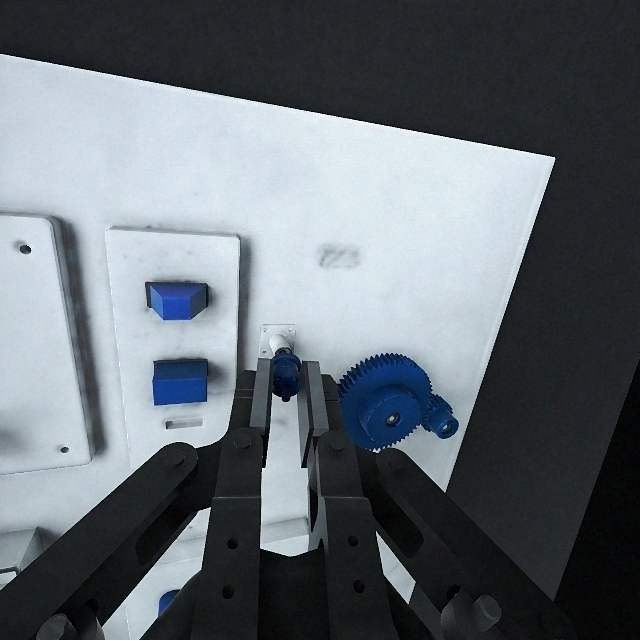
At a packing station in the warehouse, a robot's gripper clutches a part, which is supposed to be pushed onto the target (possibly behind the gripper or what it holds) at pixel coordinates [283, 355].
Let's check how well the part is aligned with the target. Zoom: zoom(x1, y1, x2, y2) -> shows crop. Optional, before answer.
zoom(240, 320, 340, 420)
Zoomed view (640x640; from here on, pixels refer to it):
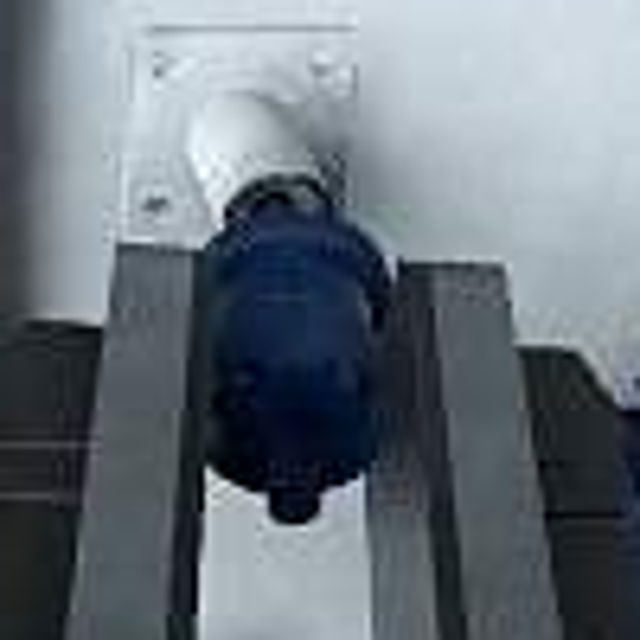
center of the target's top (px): (281, 227)
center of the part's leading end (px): (289, 283)
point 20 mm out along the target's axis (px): (344, 374)
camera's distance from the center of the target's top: 16.3 cm
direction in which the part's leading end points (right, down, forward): [-0.10, -0.56, 0.83]
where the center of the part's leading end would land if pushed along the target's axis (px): (283, 268)
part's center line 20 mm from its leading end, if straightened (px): (354, 437)
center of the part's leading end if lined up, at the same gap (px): (287, 241)
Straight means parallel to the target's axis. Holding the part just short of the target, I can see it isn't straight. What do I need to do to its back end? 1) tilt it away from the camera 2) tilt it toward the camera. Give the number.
2
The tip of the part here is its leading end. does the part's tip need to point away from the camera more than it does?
yes
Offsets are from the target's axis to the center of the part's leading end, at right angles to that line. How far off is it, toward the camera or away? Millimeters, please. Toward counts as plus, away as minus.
-3.3 mm
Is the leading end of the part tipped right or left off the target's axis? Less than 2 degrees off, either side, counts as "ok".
right
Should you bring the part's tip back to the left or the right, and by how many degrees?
The left, 14°
